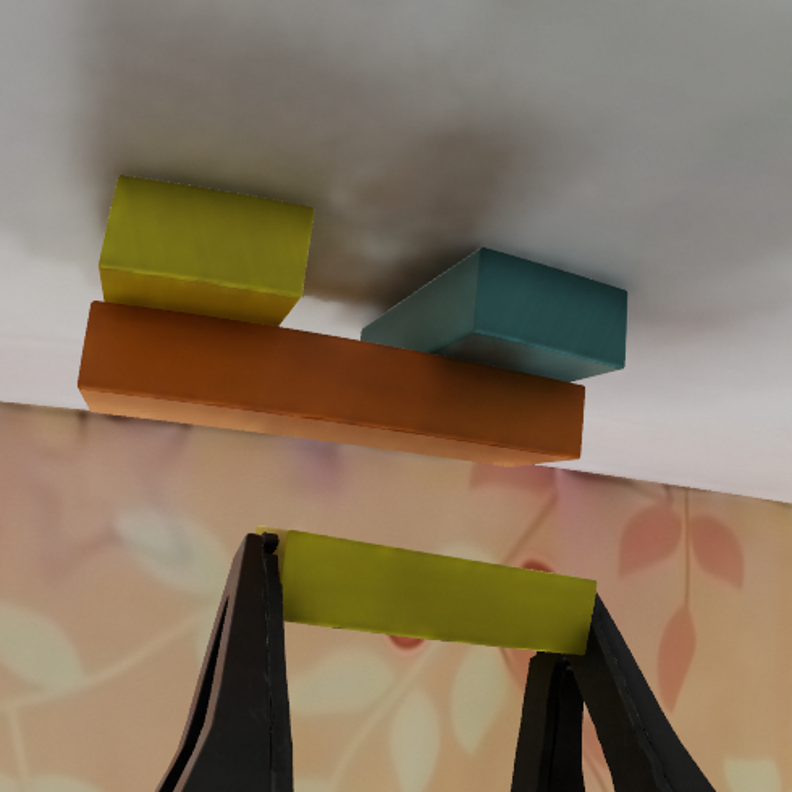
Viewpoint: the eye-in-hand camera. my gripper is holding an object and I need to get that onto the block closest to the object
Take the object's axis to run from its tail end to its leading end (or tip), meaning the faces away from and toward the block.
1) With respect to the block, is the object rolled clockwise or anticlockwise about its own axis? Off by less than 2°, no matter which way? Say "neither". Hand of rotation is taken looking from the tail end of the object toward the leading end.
neither

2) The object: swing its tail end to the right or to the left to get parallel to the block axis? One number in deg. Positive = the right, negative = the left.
4

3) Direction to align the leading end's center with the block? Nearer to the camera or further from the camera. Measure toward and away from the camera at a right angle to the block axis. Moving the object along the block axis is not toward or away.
Nearer

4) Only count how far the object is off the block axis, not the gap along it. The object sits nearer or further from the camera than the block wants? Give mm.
Further, 5 mm.

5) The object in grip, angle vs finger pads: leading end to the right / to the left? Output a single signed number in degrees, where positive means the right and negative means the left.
0

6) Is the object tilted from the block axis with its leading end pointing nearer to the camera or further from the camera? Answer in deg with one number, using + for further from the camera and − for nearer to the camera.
1

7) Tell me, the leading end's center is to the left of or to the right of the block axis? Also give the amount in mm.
Right, 19 mm

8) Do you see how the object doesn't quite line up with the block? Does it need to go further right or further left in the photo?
It needs to go further left.

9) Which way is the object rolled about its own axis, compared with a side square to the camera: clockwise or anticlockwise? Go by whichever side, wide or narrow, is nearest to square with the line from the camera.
Clockwise

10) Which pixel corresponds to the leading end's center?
(425, 552)

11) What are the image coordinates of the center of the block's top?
(330, 432)

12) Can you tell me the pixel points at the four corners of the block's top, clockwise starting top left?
(77, 388), (582, 459), (508, 467), (90, 412)

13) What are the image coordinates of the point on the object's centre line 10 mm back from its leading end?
(416, 605)

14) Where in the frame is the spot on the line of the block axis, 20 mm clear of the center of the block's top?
(319, 543)

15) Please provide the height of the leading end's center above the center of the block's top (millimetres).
20 mm

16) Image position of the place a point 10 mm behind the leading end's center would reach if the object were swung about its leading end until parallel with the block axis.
(420, 606)
